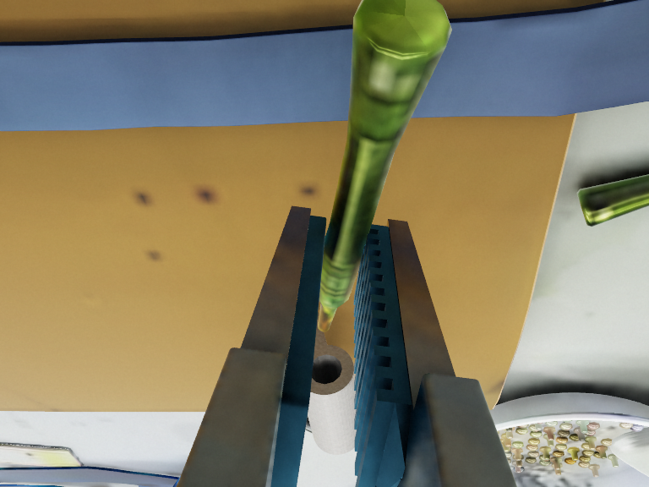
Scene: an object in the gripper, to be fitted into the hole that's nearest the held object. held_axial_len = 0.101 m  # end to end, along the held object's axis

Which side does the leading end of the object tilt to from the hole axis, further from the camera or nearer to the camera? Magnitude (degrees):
17.5° further

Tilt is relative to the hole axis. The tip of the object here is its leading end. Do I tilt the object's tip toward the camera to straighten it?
Yes.

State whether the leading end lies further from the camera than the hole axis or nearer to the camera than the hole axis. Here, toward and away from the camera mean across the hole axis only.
further

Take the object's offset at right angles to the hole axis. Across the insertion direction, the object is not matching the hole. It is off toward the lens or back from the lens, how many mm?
Back from the lens, 4.0 mm.

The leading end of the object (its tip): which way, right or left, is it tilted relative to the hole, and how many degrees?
Left, 7.8°
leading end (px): (323, 326)
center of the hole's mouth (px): (325, 369)
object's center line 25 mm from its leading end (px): (333, 289)
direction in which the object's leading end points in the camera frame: [-0.08, 0.45, 0.89]
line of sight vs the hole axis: 30.9°

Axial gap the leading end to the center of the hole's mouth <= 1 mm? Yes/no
no
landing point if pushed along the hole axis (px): (329, 355)
